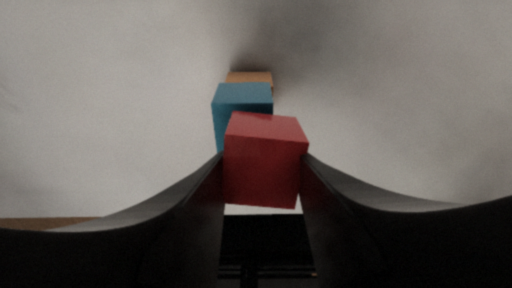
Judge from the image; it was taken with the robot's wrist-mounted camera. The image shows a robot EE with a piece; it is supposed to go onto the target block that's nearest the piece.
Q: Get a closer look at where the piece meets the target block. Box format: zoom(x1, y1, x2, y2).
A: zoom(170, 50, 340, 220)
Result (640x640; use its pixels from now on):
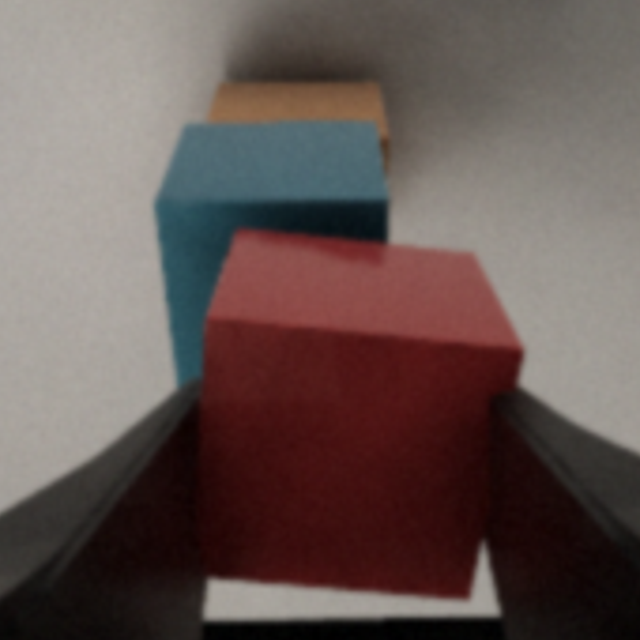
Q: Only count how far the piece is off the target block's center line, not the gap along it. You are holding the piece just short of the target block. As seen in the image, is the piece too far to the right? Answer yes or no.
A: Yes
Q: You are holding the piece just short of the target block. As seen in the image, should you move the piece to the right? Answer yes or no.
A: No
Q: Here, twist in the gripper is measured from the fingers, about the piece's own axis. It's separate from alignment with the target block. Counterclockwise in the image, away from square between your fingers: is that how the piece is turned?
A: No
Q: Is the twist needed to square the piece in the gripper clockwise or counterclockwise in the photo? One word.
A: counterclockwise
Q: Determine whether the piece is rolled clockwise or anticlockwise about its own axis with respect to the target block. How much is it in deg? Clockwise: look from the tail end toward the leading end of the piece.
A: 6° clockwise
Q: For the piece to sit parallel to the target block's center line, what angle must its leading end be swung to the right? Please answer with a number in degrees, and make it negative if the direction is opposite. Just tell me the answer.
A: -1
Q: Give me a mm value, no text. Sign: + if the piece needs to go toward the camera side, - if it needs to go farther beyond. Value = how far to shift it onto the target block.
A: 4
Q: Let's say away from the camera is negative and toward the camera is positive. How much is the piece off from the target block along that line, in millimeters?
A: -4 mm
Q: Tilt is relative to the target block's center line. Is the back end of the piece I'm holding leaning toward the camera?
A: Yes.
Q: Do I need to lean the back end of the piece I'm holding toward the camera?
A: No.
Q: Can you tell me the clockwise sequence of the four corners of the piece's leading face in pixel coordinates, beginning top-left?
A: [236, 227], [475, 252], [436, 457], [222, 437]
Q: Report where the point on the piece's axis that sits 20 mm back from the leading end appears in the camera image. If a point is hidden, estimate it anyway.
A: [344, 402]
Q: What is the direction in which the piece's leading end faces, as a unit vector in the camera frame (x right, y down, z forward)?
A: [0.00, -0.41, 0.91]
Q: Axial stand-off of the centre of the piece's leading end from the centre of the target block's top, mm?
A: 9 mm
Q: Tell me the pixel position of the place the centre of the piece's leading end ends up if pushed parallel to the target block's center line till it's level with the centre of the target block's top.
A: [341, 321]
